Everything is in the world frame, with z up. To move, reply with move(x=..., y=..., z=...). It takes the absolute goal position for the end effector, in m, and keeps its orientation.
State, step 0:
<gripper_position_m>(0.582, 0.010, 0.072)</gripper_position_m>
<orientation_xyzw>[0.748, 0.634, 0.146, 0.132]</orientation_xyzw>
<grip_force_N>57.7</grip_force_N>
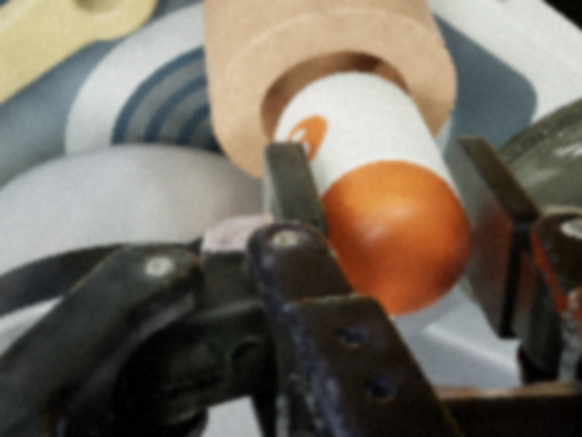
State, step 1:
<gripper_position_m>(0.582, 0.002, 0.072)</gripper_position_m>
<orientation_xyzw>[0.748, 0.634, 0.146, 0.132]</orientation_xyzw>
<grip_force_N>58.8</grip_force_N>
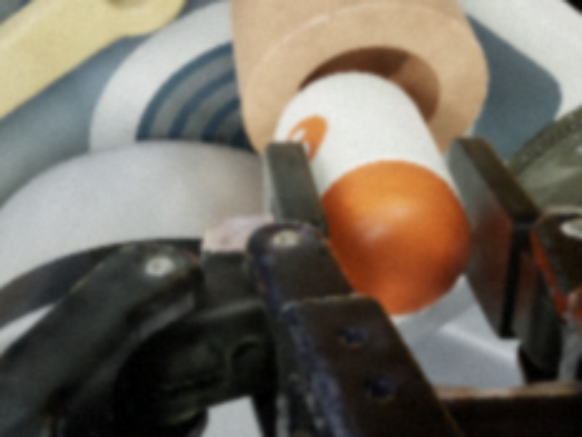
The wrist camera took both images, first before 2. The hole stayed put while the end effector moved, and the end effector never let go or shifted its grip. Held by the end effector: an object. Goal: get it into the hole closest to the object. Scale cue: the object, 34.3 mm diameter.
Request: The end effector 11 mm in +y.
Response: move(x=0.582, y=0.013, z=0.072)

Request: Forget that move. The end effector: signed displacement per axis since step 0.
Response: (0.000, -0.008, 0.000)

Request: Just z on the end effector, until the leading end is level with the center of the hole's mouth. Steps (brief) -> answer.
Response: Now at (0.582, 0.002, 0.072)
Move by (0.000, 0.000, -0.008)
x: 0.582 + 0.000 = 0.582
y: 0.002 + 0.000 = 0.002
z: 0.072 - 0.008 = 0.064
So: move(x=0.582, y=0.002, z=0.064)
